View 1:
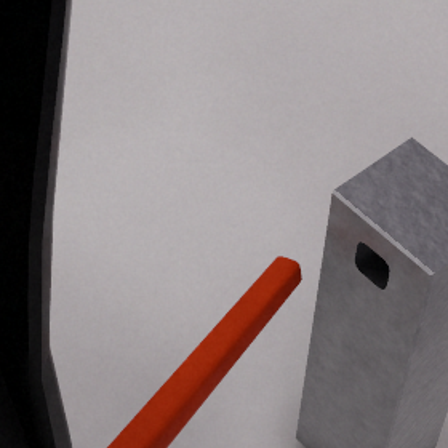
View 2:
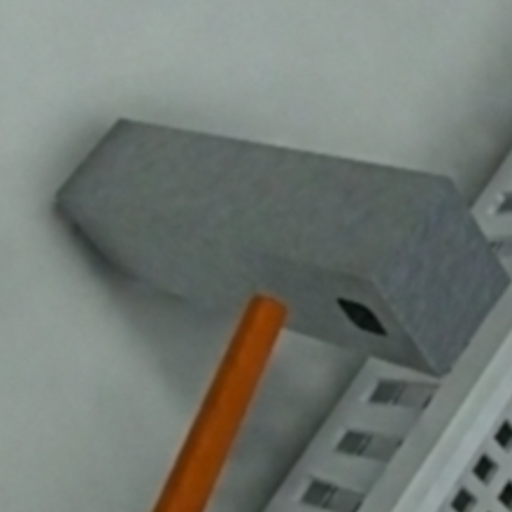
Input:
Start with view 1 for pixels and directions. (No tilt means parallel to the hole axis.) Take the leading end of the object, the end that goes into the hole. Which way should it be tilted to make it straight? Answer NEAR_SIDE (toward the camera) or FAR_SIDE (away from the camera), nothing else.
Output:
NEAR_SIDE
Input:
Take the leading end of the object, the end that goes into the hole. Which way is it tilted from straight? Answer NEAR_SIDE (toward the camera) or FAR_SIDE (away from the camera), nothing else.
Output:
FAR_SIDE
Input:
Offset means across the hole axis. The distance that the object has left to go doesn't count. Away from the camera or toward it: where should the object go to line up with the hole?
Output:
Toward it
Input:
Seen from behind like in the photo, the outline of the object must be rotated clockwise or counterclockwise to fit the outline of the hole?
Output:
clockwise
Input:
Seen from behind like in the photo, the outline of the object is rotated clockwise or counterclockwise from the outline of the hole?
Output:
counterclockwise
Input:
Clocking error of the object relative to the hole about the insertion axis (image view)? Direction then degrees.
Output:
CCW 13 deg
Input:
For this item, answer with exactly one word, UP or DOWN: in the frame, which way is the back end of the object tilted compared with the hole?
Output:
DOWN
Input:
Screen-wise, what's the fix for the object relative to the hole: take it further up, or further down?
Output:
Take it further down on the screen.
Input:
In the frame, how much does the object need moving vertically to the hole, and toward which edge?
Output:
6.2 mm, toward the bottom edge
